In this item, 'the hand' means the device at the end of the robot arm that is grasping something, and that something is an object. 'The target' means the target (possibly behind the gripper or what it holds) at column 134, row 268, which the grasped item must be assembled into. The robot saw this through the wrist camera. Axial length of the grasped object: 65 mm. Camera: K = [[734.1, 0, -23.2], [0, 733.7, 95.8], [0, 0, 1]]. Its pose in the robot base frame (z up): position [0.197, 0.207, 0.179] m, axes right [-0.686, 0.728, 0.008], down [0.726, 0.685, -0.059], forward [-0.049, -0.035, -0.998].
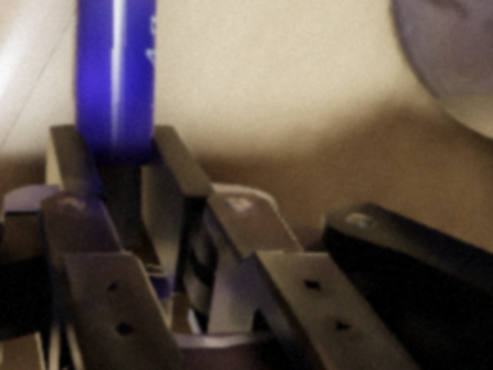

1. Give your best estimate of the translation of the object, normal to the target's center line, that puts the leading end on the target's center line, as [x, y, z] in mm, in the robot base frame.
[-3.6, 4.6, -1.0]

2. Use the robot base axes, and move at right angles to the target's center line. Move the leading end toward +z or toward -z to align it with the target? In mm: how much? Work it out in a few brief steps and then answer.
Move to the right ≈ 5.5 mm, along [-0.60, 0.77, 0.21]
Move away from the viewer ≈ 2.2 mm, along [-0.13, 0.17, -0.98]
z: 5.5 × 0.21 + 2.2 × -0.98 = -1.0 mm
Answer: -z, 1.0 mm

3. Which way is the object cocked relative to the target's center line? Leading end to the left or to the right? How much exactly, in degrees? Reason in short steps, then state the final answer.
Leading end at (111, 242)
50 mm back along its center line: (116, 23)
If it were straight, that would be at (129, 25)
The difference has a component of 13.1 px to the left
At about 4.42 px/mm, that's 13.1 / 4.42 = 3.0 mm
Its rear end leans asin(3.0 / 50) = 3° that way, so its leading end points to the right
Answer: Right, 3°

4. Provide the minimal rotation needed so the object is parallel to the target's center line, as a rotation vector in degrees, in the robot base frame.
[2, -3, -4]

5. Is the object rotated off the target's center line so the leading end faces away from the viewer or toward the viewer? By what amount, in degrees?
Away, 4°

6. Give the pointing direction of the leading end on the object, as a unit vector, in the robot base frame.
[0.74, 0.67, -0.06]

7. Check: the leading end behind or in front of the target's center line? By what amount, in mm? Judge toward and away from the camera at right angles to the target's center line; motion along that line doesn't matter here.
Unclear from this view: probably between 10.0 mm in front and 3.0 mm behind. A closer look or another angle would help.

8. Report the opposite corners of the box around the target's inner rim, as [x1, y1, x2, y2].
[101, 261, 168, 274]

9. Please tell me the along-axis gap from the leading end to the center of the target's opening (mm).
5.5 mm

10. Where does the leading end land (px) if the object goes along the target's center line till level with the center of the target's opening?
(109, 266)
